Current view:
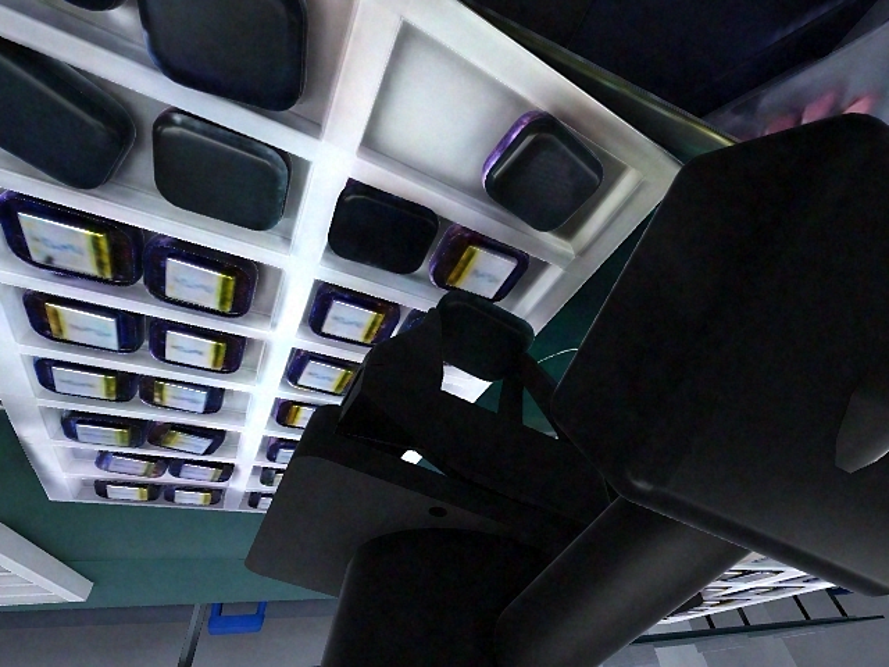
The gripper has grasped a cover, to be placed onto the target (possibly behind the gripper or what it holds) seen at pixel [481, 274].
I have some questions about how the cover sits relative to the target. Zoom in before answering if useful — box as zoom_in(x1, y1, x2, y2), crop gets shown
zoom_in(330, 200, 570, 440)
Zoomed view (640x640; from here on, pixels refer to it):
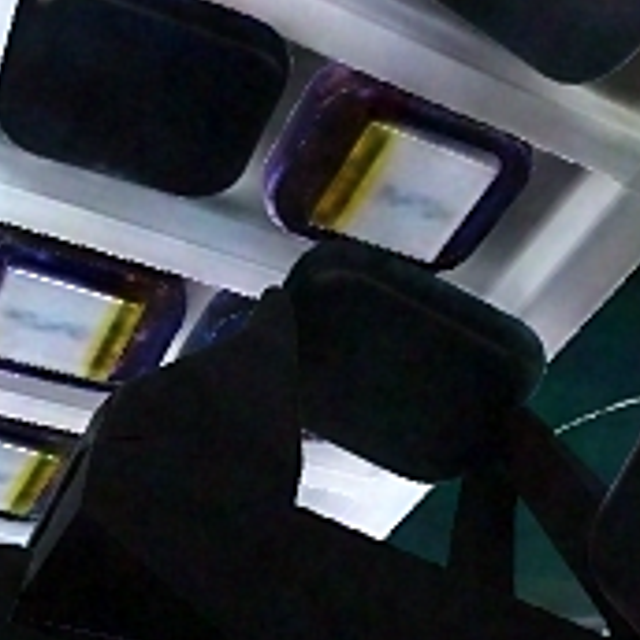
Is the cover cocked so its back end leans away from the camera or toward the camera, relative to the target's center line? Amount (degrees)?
17° toward
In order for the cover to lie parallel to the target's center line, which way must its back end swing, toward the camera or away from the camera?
away
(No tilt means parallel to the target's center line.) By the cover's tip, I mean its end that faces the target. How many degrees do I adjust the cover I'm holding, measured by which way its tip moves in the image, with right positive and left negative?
-9°
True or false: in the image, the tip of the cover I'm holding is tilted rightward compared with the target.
True
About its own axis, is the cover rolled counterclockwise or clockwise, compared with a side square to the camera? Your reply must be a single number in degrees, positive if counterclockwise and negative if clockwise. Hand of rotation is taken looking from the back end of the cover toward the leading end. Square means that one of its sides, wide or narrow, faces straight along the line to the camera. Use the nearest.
-24
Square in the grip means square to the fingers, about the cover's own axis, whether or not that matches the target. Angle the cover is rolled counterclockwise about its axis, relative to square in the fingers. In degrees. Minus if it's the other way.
1
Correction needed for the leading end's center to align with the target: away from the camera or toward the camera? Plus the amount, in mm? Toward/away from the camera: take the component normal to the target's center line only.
3.8 mm toward
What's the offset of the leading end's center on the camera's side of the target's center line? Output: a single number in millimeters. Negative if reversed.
-3.8
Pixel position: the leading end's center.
(390, 367)
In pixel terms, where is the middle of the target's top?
(403, 197)
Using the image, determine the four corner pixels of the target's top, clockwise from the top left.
(371, 118), (505, 168), (431, 266), (304, 225)
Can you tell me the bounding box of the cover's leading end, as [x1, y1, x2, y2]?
[222, 216, 571, 497]
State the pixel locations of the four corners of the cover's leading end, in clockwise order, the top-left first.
(320, 216), (571, 344), (449, 497), (222, 388)
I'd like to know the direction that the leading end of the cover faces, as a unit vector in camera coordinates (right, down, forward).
[0.13, -0.54, 0.83]
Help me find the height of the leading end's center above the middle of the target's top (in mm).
38.3
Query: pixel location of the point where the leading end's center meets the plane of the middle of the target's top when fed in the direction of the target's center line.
(359, 223)
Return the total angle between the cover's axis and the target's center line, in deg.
19
